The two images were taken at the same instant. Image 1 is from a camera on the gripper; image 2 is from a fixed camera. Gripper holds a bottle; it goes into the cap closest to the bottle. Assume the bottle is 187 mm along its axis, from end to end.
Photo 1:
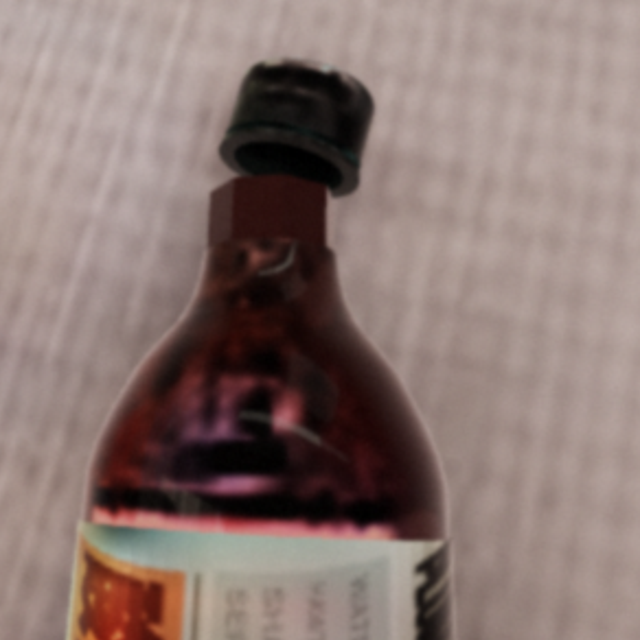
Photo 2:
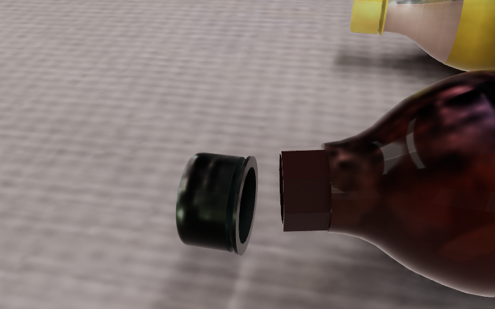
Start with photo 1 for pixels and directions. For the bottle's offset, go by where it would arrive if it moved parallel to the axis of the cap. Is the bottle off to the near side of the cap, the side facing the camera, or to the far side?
near
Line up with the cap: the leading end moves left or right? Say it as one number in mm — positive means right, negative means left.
1
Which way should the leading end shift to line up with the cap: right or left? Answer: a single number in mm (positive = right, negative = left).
1
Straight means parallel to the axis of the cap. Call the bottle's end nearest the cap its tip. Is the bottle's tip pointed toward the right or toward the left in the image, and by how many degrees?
Toward the left, 13°
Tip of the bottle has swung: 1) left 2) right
1
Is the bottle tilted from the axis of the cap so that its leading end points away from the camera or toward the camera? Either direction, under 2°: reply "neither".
neither
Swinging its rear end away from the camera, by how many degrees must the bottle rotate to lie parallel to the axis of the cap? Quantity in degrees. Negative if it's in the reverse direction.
2
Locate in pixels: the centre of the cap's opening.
x=288, y=168
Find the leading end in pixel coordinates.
x=272, y=197
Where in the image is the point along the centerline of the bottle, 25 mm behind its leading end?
x=268, y=324
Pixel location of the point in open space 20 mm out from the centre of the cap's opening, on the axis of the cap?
x=263, y=258
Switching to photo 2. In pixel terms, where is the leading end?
x=281, y=188
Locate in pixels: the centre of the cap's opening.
x=247, y=205
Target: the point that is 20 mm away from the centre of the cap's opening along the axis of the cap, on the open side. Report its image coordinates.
x=315, y=213
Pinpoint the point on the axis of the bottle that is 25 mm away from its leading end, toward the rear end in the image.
x=370, y=185
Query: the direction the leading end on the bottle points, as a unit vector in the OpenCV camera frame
[-1.00, 0.04, 0.03]
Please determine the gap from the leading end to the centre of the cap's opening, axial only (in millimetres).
10
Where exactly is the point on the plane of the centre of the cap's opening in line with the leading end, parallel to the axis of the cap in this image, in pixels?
x=246, y=184
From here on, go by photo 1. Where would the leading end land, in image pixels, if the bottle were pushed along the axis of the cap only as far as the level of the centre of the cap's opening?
x=285, y=149
